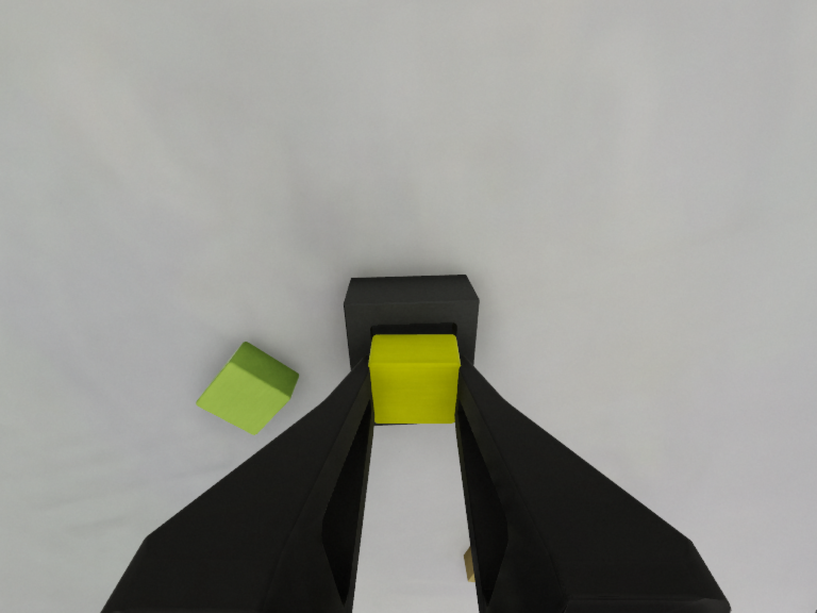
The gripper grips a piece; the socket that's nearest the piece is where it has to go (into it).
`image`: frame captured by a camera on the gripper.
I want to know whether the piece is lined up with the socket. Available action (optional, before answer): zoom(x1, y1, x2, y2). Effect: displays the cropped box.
zoom(350, 250, 530, 430)
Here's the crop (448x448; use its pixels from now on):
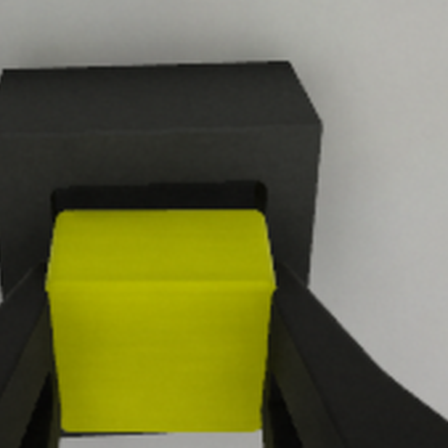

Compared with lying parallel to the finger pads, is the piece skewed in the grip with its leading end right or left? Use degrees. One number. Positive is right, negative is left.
0

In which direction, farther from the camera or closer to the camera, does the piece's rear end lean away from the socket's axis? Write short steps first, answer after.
If it were straight, the piece would be seen about 36° from end-on
It's seen about 44° from end-on
Its rear end leans 44 - 36 = 8° farther from the camera, so its leading end points closer to the camera
So: Farther

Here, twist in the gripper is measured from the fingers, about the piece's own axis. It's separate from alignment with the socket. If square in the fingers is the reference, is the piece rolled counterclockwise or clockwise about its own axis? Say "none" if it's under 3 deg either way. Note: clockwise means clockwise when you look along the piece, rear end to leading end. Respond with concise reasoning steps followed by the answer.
Across its leading end, its midline runs from (62, 284) to (258, 284)
Square in the fingers, that would run from (62, 284) to (258, 284)
So it's rolled about 0°
So: none

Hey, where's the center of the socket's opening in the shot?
(159, 274)

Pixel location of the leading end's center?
(160, 284)

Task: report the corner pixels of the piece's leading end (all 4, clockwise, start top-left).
(55, 207), (265, 206), (253, 352), (68, 352)

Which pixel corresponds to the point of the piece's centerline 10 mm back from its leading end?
(160, 337)

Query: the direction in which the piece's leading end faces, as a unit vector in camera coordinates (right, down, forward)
[0.01, -0.56, 0.83]

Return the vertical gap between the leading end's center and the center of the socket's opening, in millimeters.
2.5 mm

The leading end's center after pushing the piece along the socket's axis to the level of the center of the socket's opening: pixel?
(159, 274)

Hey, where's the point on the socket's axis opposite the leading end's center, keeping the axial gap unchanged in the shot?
(160, 284)
